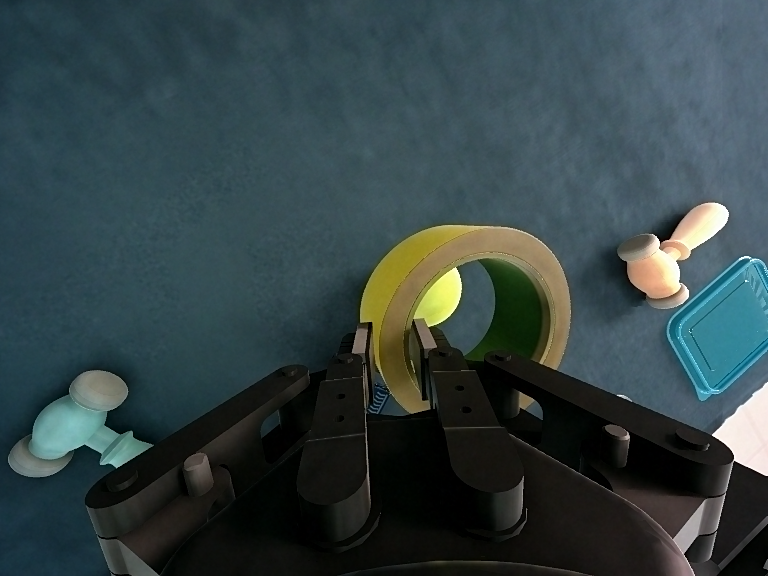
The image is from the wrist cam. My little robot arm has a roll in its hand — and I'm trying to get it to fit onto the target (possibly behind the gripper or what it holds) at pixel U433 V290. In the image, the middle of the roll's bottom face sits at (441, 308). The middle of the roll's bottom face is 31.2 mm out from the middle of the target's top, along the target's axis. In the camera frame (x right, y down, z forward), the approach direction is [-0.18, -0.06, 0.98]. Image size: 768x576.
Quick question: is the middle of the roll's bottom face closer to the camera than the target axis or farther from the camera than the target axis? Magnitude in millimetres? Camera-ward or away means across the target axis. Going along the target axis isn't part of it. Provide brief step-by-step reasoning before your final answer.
Leading end at (441, 308), target at (433, 290)
Gap along the axis ≈ 31.2 mm
Pushed straight on, it lands at (426, 303)
Its miss has a component of 3.7 px closer to the camera
Scale that way ≈ 1.31 px/mm
Offset = 3.7 / 1.31 = 2.8 mm
Answer: closer, 2.8 mm
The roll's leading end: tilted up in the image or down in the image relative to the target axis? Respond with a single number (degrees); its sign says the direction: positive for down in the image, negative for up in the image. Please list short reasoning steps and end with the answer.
Leading end at (441, 308)
30 mm back along its center line: (464, 323)
If it were straight, that would be at (461, 315)
The difference has a component of 6.7 px down in the image
At about 1.85 px/mm, that's 6.7 / 1.85 = 3.6 mm
Its rear end leans asin(3.6 / 30) = 7° that way, so its leading end points up in the image
Answer: -7
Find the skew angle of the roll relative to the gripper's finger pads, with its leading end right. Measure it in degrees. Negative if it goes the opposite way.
-13
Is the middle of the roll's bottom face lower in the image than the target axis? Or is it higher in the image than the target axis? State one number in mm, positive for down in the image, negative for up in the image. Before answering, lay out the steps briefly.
Leading end at (441, 308), target at (433, 290)
Gap along the axis ≈ 31.2 mm
Pushed straight on, it lands at (426, 303)
Its miss has a component of 14.0 px down in the image
Scale that way ≈ 1.37 px/mm
Offset = 14.0 / 1.37 = 10.2 mm
Answer: 10.2
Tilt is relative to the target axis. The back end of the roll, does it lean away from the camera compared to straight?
Yes
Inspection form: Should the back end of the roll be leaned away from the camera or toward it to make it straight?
The back end should be leaned 6° toward the camera.
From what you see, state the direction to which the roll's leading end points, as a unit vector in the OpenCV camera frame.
[-0.24, -0.20, 0.95]
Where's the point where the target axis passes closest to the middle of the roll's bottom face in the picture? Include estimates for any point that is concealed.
(450, 293)
